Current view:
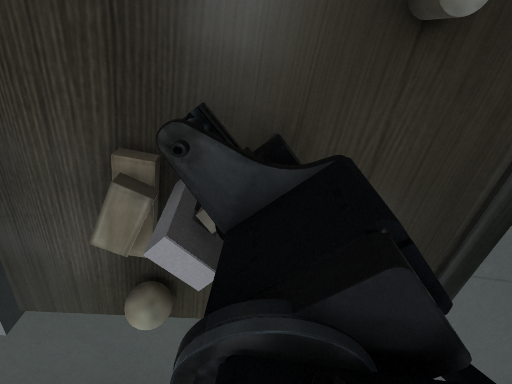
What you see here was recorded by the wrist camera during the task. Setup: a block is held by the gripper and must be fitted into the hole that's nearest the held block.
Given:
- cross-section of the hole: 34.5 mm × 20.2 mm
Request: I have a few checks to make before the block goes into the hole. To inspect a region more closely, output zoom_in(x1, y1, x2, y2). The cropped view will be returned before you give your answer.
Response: zoom_in(110, 150, 250, 290)
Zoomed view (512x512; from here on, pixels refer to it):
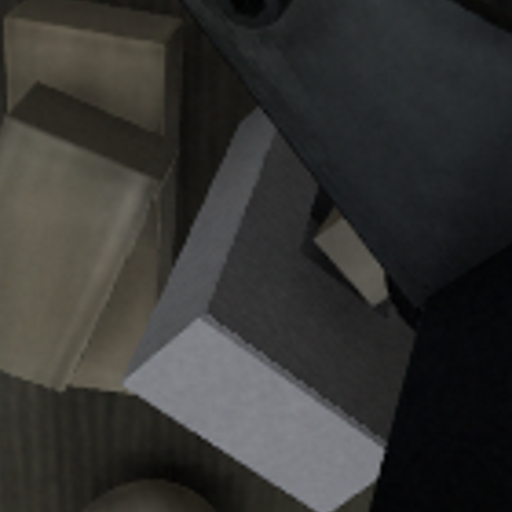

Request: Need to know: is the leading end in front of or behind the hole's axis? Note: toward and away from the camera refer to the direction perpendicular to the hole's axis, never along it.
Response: in front

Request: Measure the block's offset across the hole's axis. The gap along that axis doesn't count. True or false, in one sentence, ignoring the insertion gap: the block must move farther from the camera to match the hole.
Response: True, it must move farther from the camera.

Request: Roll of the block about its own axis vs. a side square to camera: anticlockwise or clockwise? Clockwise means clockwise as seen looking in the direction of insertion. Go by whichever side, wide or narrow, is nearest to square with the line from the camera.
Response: anticlockwise

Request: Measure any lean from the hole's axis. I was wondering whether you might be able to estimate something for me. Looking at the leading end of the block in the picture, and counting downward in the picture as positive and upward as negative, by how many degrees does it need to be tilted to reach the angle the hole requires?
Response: +4.2°

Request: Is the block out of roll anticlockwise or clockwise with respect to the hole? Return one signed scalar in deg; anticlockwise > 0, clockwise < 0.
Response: -11.4

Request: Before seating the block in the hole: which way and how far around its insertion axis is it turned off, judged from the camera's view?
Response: clockwise 11.4°
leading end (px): (365,234)
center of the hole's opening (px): (356,230)
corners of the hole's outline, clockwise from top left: (328,149), (402,212), (387,320), (299,251)
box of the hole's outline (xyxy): [299, 149, 402, 320]
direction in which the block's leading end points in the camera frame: [-0.79, 0.54, 0.31]
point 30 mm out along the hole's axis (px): (473,133)
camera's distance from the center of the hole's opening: 18.9 cm
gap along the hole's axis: 8.9 mm
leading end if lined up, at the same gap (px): (389,202)
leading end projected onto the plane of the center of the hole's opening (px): (330,263)
